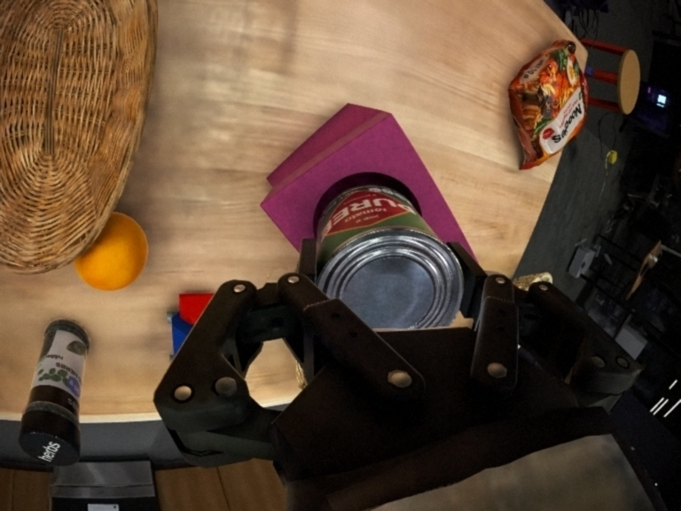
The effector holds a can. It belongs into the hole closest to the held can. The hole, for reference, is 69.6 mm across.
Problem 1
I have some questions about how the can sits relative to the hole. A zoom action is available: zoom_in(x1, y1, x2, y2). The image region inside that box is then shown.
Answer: zoom_in(250, 140, 460, 350)
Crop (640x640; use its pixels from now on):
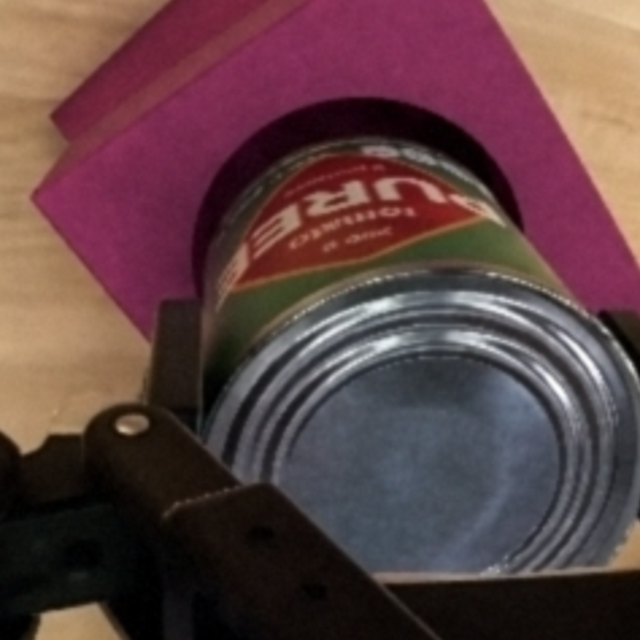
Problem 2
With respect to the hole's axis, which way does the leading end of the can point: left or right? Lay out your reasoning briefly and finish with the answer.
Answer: Leading end at [363, 291]
50 mm back along its center line: [402, 406]
If it were straight, that would be at [383, 415]
The difference has a component of 19.4 px right
At about 6.16 px/mm, that's 19.4 / 6.16 = 3.1 mm
Its tail end leans asin(3.1 / 50) = 4° that way, so its leading end points left
Answer: Left
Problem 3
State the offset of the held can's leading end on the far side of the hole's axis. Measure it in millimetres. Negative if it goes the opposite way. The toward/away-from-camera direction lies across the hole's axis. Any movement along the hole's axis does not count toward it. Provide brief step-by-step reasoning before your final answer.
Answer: Leading end at [363, 291], hole at [360, 262]
Gap along the axis ≈ 2.7 mm
Pushed straight in, it lands at [362, 286]
Its miss has a component of 24.5 px farther from the camera
Scale that way ≈ 4.44 px/mm
Offset = 24.5 / 4.44 = 5.5 mm
Answer: 5.5
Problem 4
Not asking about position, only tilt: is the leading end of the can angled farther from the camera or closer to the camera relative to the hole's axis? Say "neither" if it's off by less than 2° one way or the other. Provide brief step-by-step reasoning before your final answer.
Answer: If it were straight, the can would be seen about 24° from end-on
It's seen about 23° from end-on
Its tail end leans 24 - 23 = 1° closer to the camera, so its leading end points farther from the camera
Answer: neither
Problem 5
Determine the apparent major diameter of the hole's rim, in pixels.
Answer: 333
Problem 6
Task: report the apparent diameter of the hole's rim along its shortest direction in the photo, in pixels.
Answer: 309
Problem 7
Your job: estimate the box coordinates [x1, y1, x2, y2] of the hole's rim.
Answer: [192, 97, 525, 407]
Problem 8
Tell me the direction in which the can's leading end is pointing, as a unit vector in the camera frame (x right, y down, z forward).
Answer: [-0.05, -0.42, 0.91]
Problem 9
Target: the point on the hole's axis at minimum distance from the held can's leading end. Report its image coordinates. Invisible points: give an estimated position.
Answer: [360, 266]
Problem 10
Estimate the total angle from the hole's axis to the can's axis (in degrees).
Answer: 4
